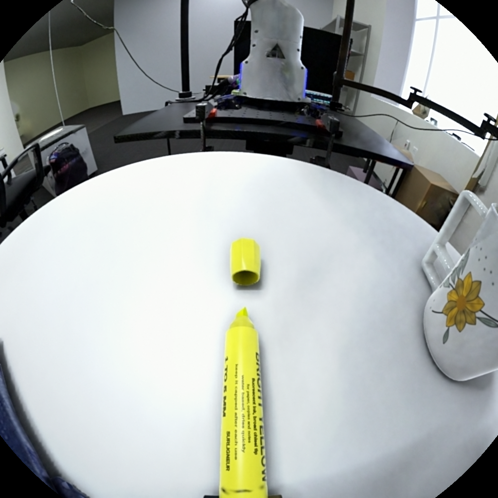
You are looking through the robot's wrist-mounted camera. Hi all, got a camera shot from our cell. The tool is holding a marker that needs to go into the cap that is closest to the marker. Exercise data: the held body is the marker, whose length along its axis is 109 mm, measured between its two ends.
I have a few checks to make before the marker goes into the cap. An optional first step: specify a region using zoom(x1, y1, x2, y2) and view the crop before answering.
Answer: zoom(170, 220, 320, 370)
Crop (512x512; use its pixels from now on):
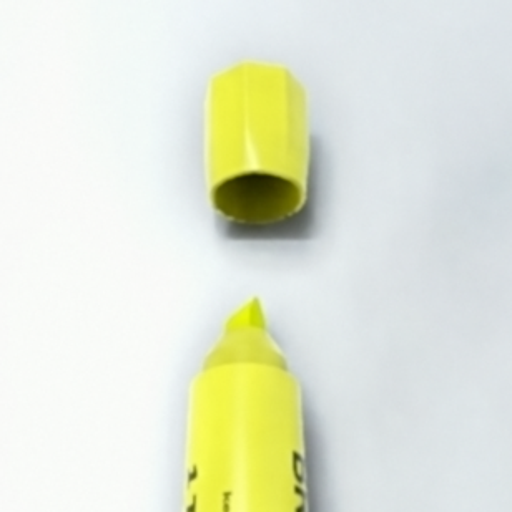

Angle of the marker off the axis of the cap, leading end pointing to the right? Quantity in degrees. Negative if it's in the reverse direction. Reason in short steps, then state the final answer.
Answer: Leading end at (247, 301)
30 mm back along its center line: (248, 476)
If it were straight, that would be at (250, 485)
The difference has a component of 2.0 px to the left
At about 7.28 px/mm, that's 2.0 / 7.28 = 0.3 mm
Its rear end leans asin(0.3 / 30) = 1° that way, so its leading end points to the right
=> 1

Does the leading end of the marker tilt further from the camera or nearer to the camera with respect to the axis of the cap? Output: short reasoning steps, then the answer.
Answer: If it were straight, the marker would be seen about 64° from end-on
It's seen about 55° from end-on
Its rear end leans 64 - 55 = 9° nearer to the camera, so its leading end points further from the camera
=> Further

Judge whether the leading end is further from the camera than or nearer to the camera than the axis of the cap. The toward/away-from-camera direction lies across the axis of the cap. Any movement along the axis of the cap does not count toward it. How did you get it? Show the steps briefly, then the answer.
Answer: Leading end at (247, 301), cap at (257, 198)
Gap along the axis ≈ 16.8 mm
Pushed straight in, it lands at (246, 213)
Its miss has a component of 14.3 px further from the camera
Scale that way ≈ 3.27 px/mm
Offset = 14.3 / 3.27 = 4.4 mm
=> Further

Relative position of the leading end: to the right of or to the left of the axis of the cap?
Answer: Left

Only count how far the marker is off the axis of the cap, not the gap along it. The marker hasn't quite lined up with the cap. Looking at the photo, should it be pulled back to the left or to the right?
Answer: It should be pulled back to the right.
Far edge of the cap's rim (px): (257, 222)
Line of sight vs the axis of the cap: 56 degrees
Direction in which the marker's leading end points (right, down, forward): [-0.02, -0.63, 0.78]
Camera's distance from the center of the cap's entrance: 12.2 cm
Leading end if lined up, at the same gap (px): (259, 288)
